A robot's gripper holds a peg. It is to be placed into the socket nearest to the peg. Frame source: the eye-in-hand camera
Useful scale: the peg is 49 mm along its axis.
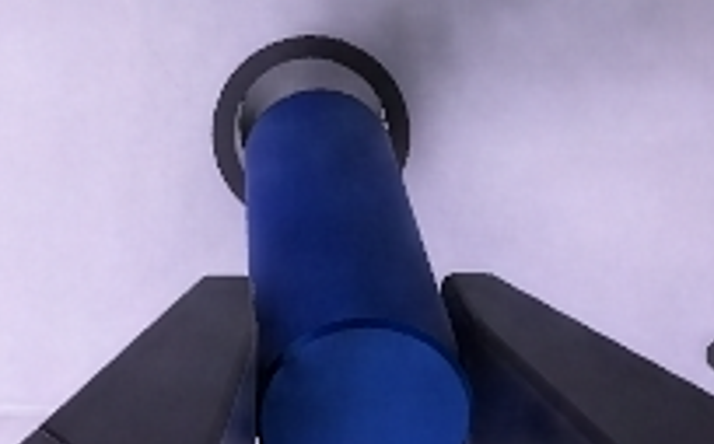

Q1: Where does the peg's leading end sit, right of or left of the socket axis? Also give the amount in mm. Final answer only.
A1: 1 mm right
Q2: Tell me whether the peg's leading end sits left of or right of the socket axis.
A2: right
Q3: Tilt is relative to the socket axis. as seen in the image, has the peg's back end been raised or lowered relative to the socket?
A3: it's been lowered.
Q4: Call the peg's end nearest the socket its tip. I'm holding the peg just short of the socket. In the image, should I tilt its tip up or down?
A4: Down
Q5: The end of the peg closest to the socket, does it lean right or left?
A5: It leans left.
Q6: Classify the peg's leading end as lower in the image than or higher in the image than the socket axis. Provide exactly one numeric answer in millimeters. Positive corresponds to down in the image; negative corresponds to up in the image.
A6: 2
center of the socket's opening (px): (310, 134)
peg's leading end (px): (317, 156)
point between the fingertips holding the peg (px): (327, 335)
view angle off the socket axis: 7°
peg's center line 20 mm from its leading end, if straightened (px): (316, 186)
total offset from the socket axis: 2 mm
